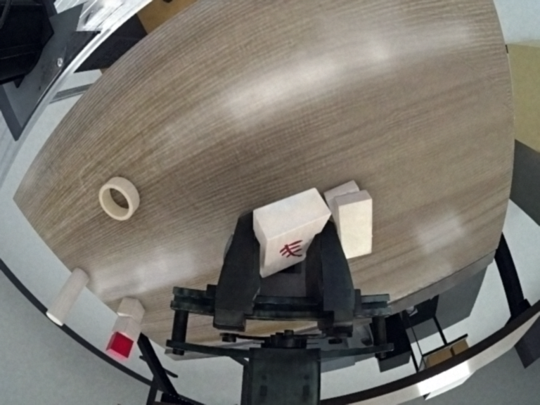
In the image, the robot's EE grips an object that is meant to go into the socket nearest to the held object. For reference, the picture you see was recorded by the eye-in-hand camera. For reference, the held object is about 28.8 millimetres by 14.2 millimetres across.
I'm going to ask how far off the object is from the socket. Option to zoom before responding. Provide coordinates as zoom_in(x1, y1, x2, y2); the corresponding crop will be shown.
zoom_in(220, 190, 320, 290)
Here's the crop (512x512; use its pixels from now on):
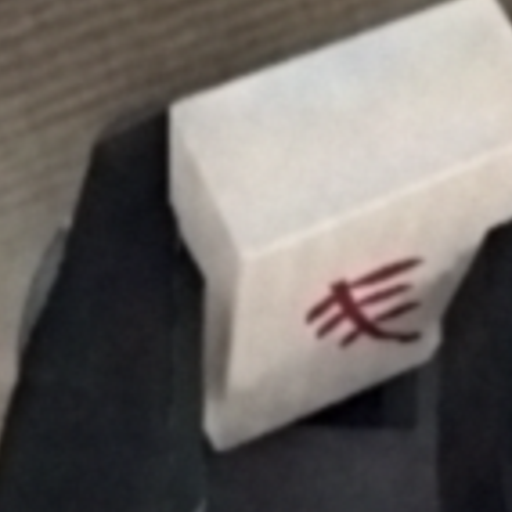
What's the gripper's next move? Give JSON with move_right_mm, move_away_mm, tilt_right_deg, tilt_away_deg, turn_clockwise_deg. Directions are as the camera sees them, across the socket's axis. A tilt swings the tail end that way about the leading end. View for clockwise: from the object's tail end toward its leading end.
{"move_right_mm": -2.0, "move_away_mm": 0.3, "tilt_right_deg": 0, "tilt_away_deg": 1, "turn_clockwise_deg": 28}
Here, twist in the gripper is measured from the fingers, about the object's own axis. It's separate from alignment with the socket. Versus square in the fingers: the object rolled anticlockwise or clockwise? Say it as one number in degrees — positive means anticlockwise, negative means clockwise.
27
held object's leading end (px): [301, 355]
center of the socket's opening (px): [285, 353]
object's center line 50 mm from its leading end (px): [357, 172]
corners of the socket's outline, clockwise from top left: [157, 275], [417, 293], [417, 431], [145, 414]
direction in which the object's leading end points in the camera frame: [-0.06, 0.52, 0.85]
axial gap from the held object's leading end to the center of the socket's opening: 1.7 mm
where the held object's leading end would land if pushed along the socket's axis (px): [300, 360]
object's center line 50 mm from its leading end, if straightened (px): [361, 165]
